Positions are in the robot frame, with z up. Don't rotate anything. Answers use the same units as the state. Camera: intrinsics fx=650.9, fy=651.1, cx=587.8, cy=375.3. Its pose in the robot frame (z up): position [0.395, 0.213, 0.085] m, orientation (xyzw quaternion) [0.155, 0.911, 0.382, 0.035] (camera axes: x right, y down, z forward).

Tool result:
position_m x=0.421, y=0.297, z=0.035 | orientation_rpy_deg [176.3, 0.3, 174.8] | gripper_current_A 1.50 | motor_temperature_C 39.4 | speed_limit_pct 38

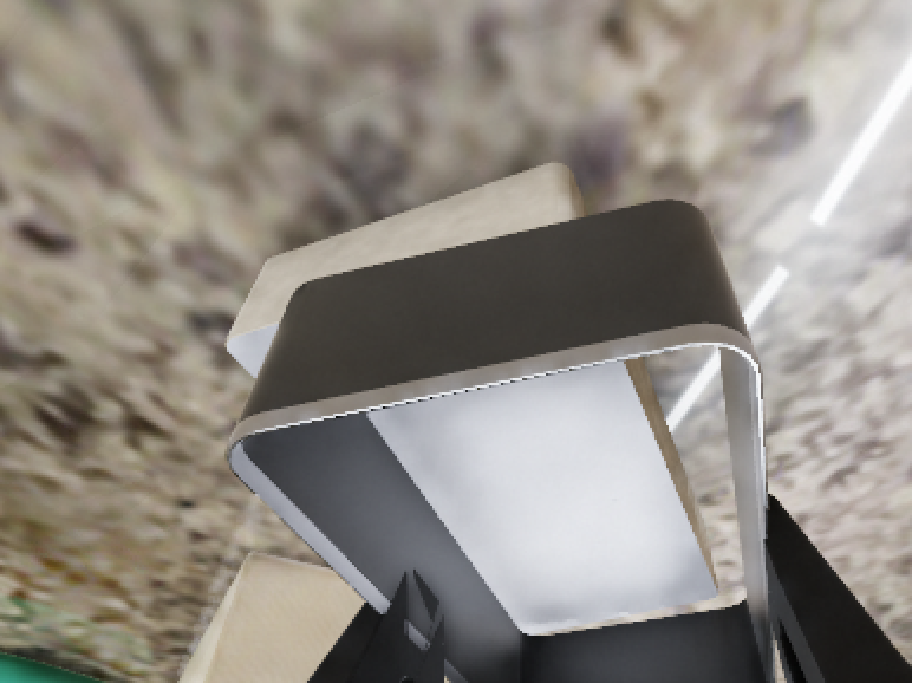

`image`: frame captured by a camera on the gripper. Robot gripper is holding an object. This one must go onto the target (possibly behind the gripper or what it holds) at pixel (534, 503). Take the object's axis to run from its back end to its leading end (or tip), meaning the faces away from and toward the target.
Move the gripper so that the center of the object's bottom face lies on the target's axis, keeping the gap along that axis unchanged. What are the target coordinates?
x=0.431, y=0.300, z=0.035

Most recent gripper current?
1.50 A
